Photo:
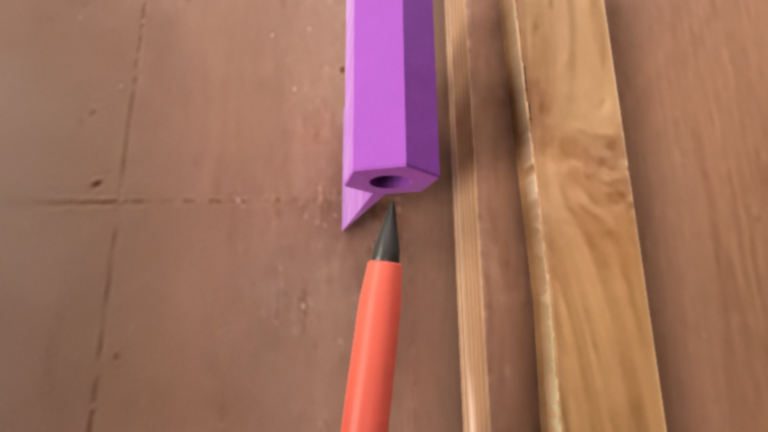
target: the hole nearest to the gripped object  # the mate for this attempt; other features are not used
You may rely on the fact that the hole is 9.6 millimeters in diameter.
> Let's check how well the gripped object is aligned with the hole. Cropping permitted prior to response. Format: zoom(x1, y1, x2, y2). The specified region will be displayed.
zoom(290, 120, 540, 370)
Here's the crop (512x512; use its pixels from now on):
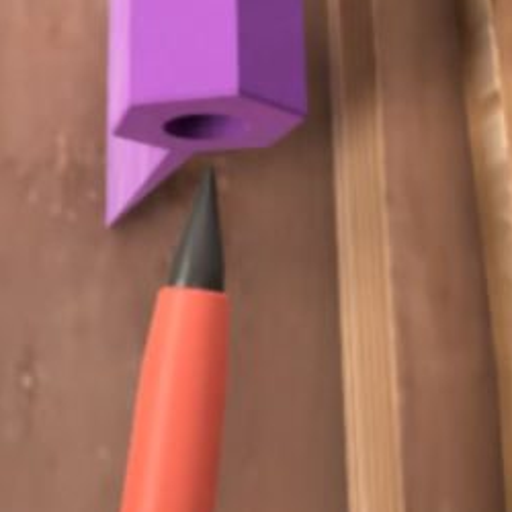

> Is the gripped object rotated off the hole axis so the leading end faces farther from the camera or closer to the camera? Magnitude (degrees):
farther, 1 degree

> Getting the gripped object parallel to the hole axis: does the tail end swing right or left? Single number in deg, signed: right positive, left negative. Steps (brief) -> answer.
Leading end at [210, 165]
30 mm back along its center line: [175, 457]
If it were straight, that would be at [214, 459]
The difference has a component of 39.5 px left
At about 10.13 px/mm, that's 39.5 / 10.13 = 3.9 mm
Its tail end leans asin(3.9 / 30) = 7° that way, so its leading end points right
So: 7

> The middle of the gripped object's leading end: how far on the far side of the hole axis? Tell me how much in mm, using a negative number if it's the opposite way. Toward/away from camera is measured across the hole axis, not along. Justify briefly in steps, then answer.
Leading end at [210, 165], hole at [205, 127]
Gap along the axis ≈ 5.0 mm
Pushed straight in, it lands at [209, 120]
Its miss has a component of 6.8 px closer to the camera
Scale that way ≈ 2.76 px/mm
Offset = 6.8 / 2.76 = 2.5 mm
So: -2.5
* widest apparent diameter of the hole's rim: 87 px
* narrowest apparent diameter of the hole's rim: 26 px
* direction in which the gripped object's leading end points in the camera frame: [0.12, -0.97, 0.22]
